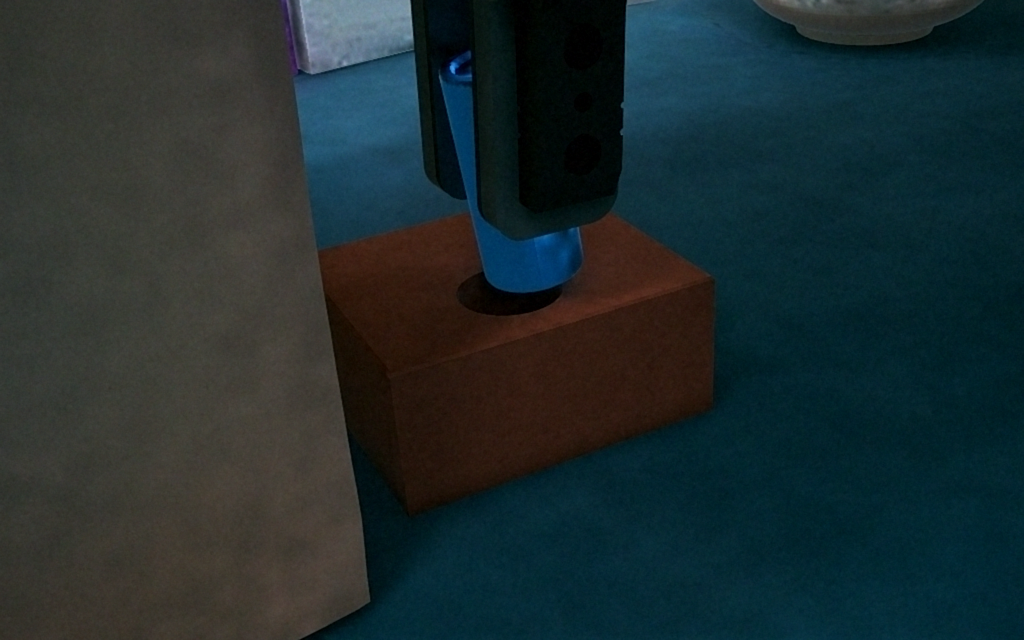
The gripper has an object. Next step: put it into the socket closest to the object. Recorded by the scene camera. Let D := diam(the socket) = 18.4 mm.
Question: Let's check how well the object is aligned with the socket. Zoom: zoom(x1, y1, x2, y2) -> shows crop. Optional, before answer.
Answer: zoom(440, 160, 700, 420)
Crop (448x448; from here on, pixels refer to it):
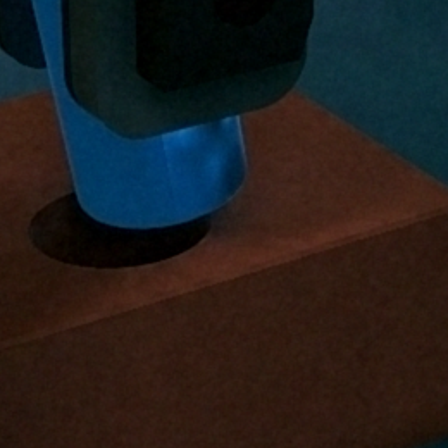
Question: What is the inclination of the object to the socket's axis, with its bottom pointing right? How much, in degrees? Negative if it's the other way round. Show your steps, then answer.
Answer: Bottom at [162, 183]
10 mm back along its center line: [145, 97]
If it were straight, that would be at [156, 92]
The difference has a component of 12.0 px left
At about 10.19 px/mm, that's 12.0 / 10.19 = 1.2 mm
Its top leans asin(1.2 / 10) = 7° that way, so its bottom points right
Answer: 7
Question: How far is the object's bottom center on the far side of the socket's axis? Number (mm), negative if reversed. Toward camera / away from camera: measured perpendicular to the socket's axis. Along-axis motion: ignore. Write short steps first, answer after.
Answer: Bottom at [162, 183], socket at [119, 224]
Gap along the axis ≈ 2.7 mm
Pushed straight in, it lands at [164, 207]
Its miss has a component of 13.3 px farther from the camera
Scale that way ≈ 4.49 px/mm
Offset = 13.3 / 4.49 = 3.0 mm
Answer: 3.0
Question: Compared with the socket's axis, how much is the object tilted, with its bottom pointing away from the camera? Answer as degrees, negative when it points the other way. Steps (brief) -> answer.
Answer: Bottom at [162, 183]
10 mm back along its center line: [145, 97]
If it were straight, that would be at [156, 92]
The difference has a component of 3.0 px closer to the camera
At about 4.06 px/mm, that's 3.0 / 4.06 = 0.7 mm
Its top leans asin(0.7 / 10) = 4° that way, so its bottom points farther from the camera
Answer: 4
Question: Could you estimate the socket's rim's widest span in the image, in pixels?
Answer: 184 px
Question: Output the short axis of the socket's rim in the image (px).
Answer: 84 px
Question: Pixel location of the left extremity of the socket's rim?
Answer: [27, 230]
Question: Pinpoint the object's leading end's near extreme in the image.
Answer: [167, 228]
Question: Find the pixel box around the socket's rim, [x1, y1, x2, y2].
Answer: [28, 183, 211, 268]
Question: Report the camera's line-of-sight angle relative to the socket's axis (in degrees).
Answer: 63 deg
